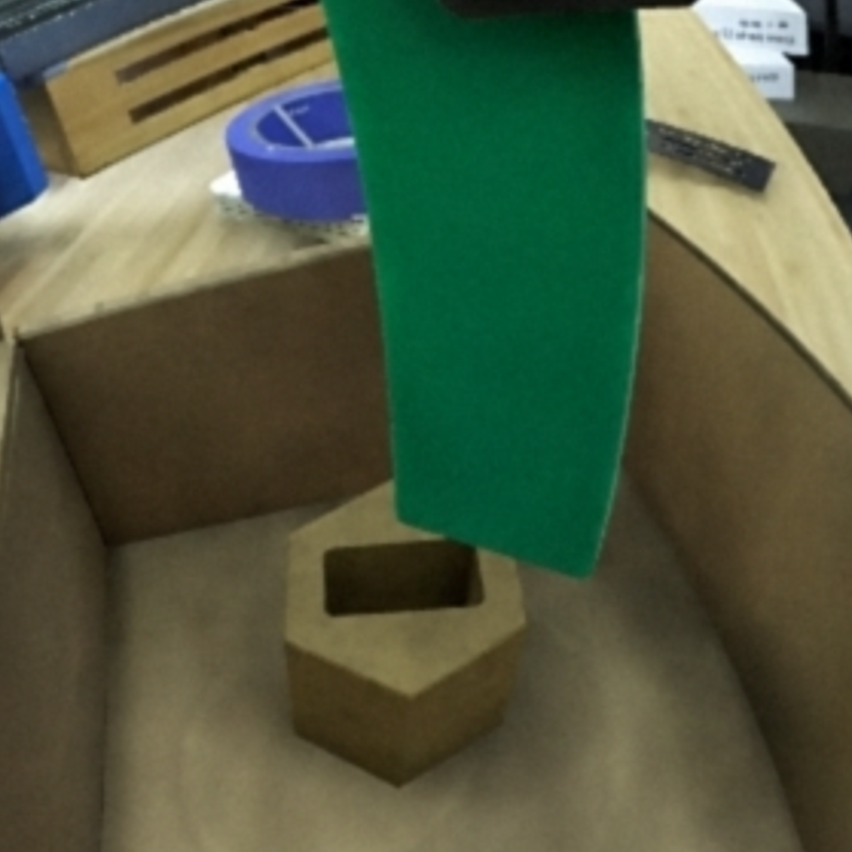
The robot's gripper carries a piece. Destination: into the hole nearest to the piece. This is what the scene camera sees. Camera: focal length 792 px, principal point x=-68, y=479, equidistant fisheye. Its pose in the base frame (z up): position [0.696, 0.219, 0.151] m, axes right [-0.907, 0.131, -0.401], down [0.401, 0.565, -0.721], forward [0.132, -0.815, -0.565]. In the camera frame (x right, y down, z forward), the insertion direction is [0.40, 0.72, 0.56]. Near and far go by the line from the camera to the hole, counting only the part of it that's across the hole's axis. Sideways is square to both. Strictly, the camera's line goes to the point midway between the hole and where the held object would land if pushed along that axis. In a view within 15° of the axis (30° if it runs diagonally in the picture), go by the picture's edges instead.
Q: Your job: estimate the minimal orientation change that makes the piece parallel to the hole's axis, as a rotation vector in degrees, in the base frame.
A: [-1, 0, 0]
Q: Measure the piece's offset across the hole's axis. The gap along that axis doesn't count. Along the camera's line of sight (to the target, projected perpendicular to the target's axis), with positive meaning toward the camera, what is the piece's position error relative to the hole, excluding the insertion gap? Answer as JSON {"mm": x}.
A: {"mm": 15.7}
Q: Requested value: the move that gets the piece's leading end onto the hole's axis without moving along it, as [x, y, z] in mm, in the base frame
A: [2.7, -22.1, 0.0]
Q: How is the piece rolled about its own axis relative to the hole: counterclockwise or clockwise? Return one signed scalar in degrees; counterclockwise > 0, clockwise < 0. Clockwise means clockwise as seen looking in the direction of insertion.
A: -28
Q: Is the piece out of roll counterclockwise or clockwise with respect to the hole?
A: Clockwise
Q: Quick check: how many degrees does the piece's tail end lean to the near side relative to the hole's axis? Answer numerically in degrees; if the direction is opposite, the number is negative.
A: 0
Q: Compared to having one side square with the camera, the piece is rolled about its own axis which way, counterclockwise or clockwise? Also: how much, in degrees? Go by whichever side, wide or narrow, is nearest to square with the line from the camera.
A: Clockwise, 12°
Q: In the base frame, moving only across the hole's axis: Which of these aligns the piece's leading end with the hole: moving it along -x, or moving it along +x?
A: +x
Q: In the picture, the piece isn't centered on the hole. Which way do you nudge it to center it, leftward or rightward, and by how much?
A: Leftward, 15.8 mm
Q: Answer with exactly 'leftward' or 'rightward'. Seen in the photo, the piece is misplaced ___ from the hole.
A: rightward
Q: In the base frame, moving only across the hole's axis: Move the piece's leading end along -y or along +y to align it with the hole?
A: -y
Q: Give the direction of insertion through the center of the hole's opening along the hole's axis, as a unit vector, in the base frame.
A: [0.00, 0.00, -1.00]
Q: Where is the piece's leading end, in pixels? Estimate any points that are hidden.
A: x=504, y=511
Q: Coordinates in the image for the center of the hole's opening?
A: x=402, y=575
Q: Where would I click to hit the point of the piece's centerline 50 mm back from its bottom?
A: x=505, y=139
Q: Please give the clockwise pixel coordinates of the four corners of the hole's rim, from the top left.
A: x=322, y=548, x=474, y=535, x=486, y=605, x=323, y=617
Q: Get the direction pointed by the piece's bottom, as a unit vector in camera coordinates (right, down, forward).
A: [0.40, 0.73, 0.56]
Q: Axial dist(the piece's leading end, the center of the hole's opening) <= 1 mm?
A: No
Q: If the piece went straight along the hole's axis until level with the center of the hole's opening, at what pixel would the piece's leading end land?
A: x=482, y=656
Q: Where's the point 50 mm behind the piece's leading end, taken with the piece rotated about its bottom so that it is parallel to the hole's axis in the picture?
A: x=508, y=140
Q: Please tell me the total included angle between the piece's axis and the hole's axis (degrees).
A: 1°
